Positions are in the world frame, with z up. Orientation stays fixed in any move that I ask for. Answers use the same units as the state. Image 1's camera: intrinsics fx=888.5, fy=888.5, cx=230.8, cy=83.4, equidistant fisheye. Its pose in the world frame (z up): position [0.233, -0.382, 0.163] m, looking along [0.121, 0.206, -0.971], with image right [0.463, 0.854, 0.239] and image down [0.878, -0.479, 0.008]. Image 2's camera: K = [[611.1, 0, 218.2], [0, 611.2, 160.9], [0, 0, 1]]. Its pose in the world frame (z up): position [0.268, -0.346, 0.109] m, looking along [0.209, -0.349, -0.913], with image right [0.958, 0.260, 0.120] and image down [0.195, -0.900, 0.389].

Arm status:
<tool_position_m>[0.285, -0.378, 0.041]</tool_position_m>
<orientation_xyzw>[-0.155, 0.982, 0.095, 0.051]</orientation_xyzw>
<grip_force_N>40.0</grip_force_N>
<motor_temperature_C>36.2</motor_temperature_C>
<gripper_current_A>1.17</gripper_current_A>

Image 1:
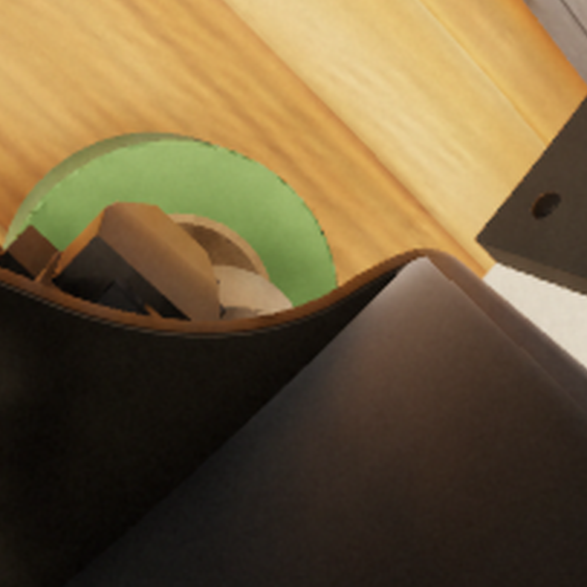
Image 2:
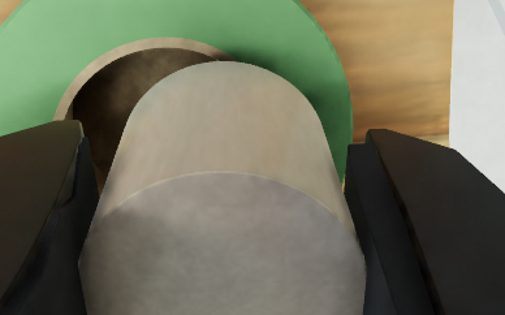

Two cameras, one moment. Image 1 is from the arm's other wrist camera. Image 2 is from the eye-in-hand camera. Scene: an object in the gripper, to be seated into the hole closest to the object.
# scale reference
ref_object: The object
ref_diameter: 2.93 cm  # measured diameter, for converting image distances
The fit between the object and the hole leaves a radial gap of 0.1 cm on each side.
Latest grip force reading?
40.0 N
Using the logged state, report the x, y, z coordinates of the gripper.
[0.285, -0.378, 0.041]
